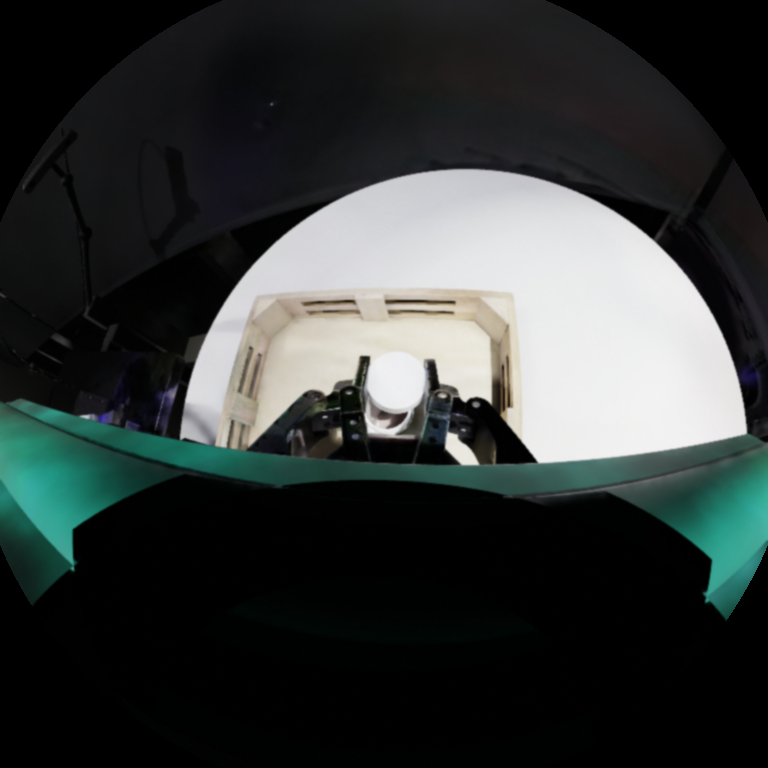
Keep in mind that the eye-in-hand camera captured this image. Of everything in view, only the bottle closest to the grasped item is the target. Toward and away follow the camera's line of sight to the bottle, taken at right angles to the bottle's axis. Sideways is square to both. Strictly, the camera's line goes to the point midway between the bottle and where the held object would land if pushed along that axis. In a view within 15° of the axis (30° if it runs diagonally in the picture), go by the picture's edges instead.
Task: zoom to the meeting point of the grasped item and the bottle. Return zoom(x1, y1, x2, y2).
zoom(320, 340, 460, 480)
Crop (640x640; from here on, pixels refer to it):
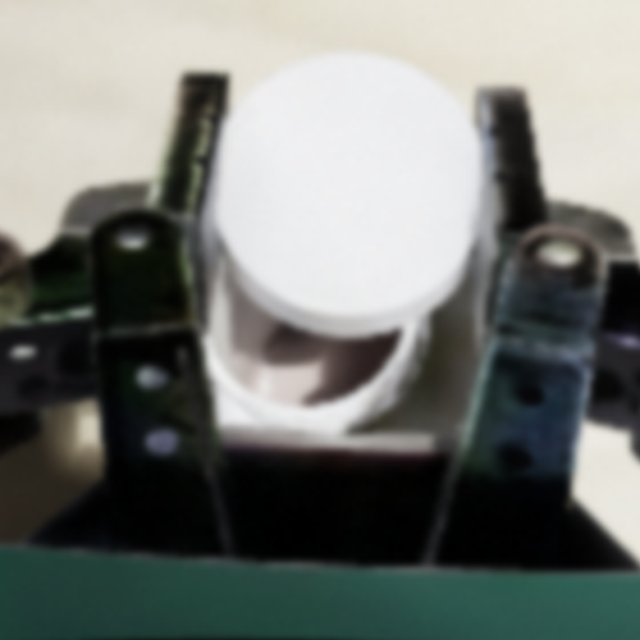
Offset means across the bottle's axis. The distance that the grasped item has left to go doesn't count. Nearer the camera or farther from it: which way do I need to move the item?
Nearer the camera.
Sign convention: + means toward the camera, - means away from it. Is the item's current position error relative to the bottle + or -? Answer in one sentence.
The error is -.
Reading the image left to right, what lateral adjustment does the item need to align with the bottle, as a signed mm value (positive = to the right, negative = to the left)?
-12.6 mm
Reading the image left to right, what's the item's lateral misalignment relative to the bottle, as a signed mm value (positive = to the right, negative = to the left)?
+12.6 mm
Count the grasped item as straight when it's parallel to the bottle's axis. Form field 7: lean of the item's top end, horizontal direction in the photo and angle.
Right, 7°
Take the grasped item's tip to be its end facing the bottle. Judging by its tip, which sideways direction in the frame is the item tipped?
Left
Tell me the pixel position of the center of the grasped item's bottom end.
(348, 204)
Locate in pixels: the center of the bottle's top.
(304, 305)
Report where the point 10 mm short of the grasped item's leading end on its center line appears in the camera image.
(349, 181)
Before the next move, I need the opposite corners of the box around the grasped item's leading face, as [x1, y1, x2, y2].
[212, 80, 483, 337]
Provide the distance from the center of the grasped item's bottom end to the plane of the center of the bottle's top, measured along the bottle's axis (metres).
0.0097 m
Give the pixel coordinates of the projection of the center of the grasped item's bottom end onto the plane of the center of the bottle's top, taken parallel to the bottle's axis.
(356, 224)
